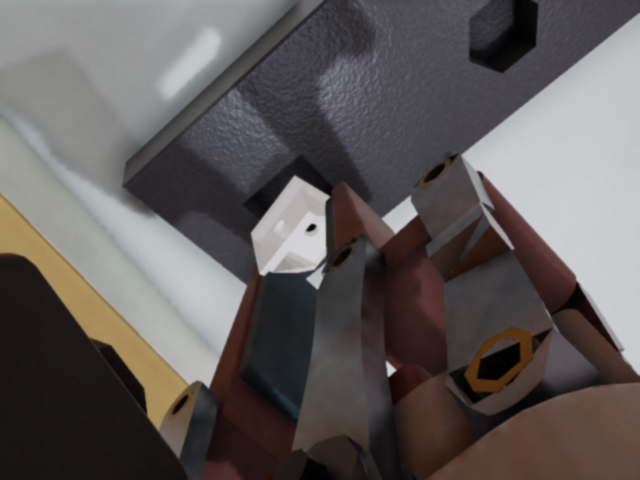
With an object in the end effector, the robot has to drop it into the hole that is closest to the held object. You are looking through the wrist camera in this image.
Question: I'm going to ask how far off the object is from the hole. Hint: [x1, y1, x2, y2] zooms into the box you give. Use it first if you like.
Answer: [220, 60, 460, 300]
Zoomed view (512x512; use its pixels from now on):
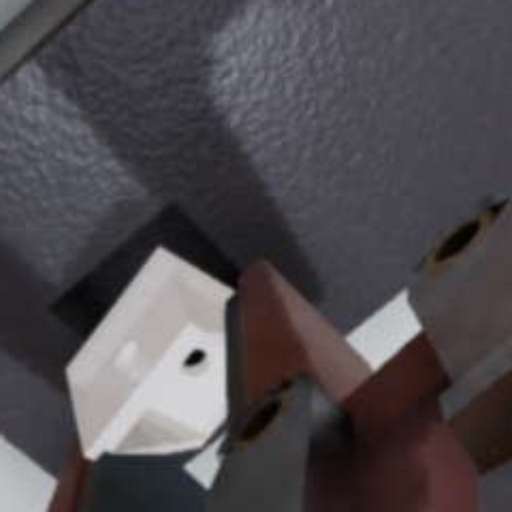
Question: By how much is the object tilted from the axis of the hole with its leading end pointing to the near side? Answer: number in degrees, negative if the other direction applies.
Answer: 0
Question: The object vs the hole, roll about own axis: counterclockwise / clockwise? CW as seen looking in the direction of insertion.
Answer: counterclockwise
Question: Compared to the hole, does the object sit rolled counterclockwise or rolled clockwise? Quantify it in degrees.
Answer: 13 degrees counterclockwise
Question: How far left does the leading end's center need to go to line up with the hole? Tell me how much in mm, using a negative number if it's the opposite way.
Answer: 0.0
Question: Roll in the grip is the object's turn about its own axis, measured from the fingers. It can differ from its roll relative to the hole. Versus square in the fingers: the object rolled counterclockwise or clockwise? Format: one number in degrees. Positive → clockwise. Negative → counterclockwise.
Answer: -9
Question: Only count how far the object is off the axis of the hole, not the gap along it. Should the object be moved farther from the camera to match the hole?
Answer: No
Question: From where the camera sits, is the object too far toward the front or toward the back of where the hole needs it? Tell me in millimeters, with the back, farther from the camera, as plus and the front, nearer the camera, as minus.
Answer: +3.5 mm
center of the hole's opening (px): [165, 309]
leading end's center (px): [179, 346]
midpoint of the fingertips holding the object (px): [222, 410]
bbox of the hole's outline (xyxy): [47, 200, 277, 407]
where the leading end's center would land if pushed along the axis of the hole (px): [172, 329]
